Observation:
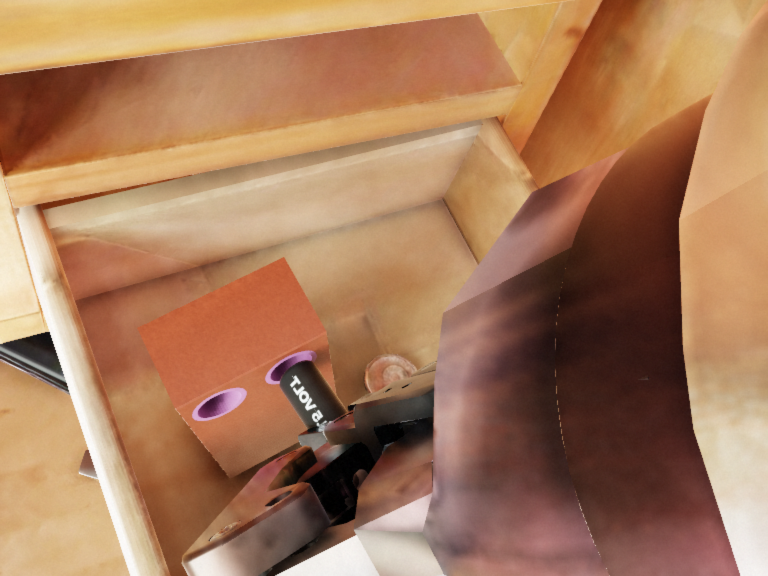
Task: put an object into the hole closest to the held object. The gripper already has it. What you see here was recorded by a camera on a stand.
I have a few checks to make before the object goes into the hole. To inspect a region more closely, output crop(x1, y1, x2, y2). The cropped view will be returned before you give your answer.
crop(220, 340, 330, 450)
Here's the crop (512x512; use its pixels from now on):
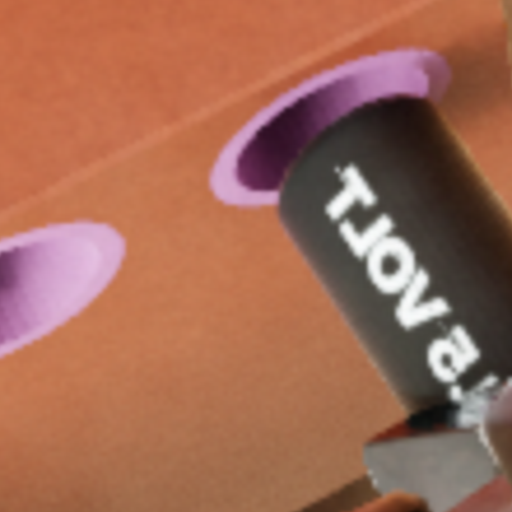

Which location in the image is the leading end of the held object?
(349, 151)

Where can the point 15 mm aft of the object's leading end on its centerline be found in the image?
(479, 333)

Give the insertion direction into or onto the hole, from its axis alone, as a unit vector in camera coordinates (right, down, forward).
[-0.49, -0.79, 0.36]

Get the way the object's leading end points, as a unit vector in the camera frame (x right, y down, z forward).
[-0.58, -0.72, 0.37]

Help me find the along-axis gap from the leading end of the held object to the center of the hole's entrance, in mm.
1.8 mm

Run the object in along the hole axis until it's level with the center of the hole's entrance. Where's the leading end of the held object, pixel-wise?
(336, 127)

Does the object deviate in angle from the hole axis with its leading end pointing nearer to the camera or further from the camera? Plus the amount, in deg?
Further, 2 degrees

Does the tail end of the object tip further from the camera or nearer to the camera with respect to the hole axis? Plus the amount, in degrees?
Nearer, 2 degrees

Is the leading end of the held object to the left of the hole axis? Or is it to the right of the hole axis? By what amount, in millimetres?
Right, 0.3 mm

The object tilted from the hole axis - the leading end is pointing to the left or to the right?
Left

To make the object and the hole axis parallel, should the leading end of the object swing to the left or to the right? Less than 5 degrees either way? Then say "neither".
Right

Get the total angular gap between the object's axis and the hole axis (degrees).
7 degrees
